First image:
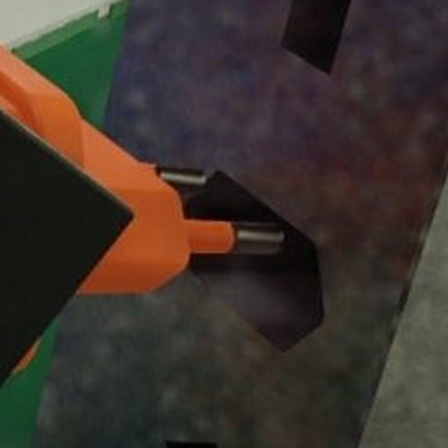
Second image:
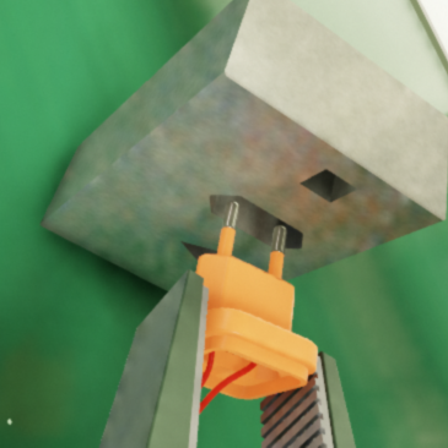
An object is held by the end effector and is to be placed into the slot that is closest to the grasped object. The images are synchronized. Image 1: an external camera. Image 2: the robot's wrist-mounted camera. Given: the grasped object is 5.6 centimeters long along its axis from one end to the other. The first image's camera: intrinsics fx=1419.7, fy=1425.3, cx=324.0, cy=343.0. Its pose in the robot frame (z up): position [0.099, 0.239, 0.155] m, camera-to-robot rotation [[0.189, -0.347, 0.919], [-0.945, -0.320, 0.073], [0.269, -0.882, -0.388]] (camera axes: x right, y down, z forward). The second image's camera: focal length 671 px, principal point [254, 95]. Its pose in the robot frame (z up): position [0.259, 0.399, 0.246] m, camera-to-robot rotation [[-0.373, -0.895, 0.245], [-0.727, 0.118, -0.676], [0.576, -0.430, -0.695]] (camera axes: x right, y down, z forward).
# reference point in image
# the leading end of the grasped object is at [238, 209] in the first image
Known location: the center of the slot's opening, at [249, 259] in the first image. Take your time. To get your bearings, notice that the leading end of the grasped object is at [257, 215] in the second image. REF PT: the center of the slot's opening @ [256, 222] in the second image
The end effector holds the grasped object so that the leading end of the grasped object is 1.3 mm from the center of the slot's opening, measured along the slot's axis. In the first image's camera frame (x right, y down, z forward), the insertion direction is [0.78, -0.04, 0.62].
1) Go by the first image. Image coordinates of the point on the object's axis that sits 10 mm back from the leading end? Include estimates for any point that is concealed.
[178, 206]
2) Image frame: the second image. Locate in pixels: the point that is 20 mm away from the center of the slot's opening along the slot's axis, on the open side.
[241, 283]
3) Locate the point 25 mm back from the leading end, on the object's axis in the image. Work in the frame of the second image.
[245, 296]
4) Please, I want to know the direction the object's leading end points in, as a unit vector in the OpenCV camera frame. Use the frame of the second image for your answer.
[0.13, -0.75, 0.64]
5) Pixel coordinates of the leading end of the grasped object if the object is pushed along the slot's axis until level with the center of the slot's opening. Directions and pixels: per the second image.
[258, 211]
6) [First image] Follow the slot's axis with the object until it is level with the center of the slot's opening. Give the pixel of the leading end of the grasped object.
[246, 209]
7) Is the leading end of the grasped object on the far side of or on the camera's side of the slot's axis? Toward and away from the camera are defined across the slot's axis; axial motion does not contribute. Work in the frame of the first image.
far side
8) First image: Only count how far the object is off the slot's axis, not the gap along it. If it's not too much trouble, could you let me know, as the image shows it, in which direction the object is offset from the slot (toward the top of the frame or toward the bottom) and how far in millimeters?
Toward the top of the frame, 6.5 mm
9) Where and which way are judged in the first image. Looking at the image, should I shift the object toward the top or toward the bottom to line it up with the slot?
Shift it toward the bottom of the image.
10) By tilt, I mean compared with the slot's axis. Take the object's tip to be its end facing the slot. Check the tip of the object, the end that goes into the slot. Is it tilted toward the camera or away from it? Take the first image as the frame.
Away from it
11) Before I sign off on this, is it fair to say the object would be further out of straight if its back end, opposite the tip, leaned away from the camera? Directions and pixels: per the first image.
No
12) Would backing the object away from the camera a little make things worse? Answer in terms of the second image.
No
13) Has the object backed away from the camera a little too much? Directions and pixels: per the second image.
No
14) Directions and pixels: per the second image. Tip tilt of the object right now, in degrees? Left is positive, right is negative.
+5.3°
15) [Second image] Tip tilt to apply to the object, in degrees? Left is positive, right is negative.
-5.3°
